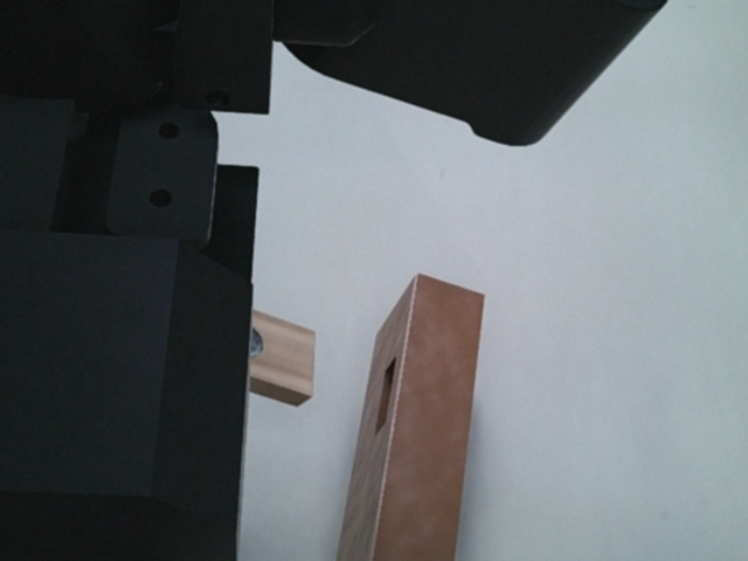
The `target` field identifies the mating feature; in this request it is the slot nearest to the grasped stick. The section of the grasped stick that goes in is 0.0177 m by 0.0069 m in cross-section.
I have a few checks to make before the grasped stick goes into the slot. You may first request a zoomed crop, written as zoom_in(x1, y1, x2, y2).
zoom_in(200, 280, 440, 520)
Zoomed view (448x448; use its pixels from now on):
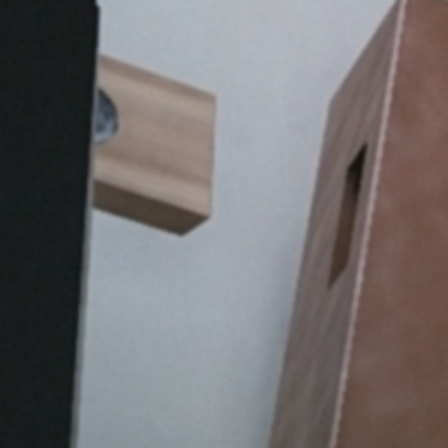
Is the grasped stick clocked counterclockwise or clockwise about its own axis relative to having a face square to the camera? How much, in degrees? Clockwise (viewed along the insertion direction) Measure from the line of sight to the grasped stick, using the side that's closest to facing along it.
32° counterclockwise
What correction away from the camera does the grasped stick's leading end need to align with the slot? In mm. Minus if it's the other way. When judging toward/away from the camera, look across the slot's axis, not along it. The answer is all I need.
1.9
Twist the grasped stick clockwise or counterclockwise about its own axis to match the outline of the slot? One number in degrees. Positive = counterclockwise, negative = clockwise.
0
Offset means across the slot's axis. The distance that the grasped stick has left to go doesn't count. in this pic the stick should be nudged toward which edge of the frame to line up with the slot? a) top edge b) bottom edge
b
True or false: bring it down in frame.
True
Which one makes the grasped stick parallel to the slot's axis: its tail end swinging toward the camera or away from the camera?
Away
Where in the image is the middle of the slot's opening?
x=347, y=215
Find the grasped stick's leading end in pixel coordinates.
x=200, y=165
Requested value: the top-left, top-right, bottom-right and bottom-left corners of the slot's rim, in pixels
x=368, y=138, x=347, y=265, x=326, y=293, x=347, y=168
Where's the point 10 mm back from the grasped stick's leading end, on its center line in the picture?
x=132, y=142
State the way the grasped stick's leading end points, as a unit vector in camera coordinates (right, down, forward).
[0.81, 0.32, 0.49]
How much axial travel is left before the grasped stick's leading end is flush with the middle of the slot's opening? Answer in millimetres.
20.5 mm
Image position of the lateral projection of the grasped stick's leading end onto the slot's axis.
x=196, y=169
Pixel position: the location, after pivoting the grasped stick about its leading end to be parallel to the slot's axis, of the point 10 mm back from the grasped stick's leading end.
x=124, y=142
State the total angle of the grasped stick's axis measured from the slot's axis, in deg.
19
